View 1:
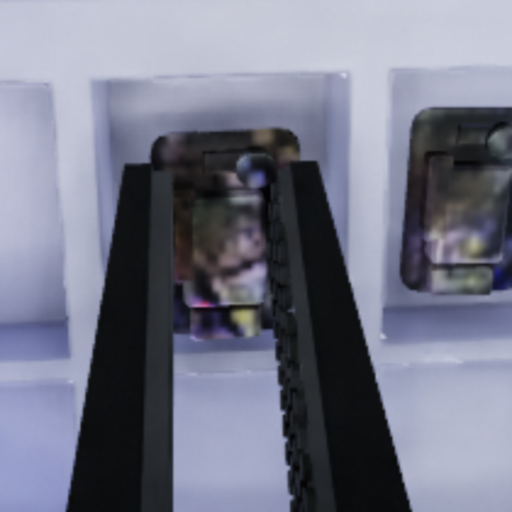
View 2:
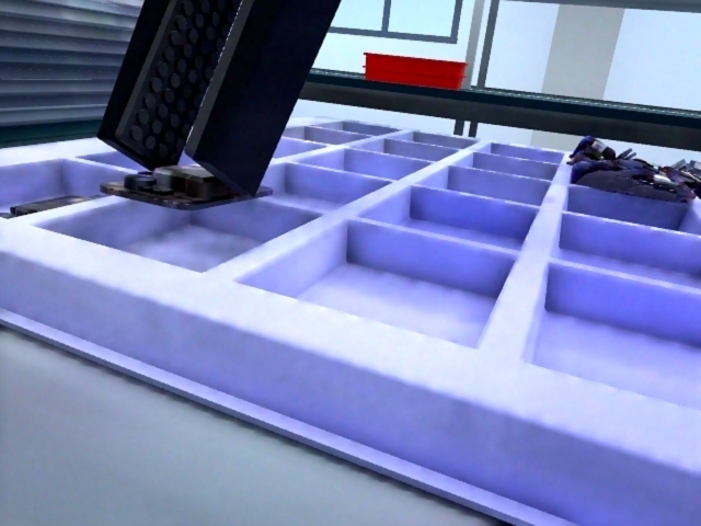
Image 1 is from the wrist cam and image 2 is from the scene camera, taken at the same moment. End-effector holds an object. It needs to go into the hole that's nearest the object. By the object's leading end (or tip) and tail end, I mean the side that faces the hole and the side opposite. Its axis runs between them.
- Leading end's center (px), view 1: [227, 233]
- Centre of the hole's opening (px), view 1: [224, 219]
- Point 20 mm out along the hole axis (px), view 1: [233, 260]
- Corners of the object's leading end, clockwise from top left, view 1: [148, 133], [299, 125], [299, 324], [161, 332]
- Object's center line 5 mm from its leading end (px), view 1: [229, 245]
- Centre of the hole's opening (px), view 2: [194, 218]
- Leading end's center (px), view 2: [194, 192]
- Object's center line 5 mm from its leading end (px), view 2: [195, 172]
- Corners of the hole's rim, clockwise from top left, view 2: [28, 224], [189, 185], [324, 214], [201, 271]
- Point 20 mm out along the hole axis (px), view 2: [194, 139]
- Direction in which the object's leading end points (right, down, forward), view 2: [-0.13, 0.95, 0.28]
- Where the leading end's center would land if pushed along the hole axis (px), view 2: [194, 218]
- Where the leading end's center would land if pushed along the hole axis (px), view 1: [224, 220]
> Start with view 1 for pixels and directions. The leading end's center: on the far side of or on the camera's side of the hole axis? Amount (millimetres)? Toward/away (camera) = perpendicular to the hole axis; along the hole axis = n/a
0 mm
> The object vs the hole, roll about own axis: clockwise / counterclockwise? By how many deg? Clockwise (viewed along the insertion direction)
Counterclockwise, 0.9°
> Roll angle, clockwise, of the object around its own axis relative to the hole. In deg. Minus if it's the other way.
-0.9
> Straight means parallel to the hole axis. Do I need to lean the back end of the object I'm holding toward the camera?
Yes.
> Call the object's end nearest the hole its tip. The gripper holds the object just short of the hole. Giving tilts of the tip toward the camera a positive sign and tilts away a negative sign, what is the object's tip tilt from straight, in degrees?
+4.4°
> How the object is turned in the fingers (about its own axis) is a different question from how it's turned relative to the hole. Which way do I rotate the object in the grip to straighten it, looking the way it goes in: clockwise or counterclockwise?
clockwise
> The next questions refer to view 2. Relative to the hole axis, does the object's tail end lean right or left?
Right
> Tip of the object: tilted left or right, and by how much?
Left by 2.8°
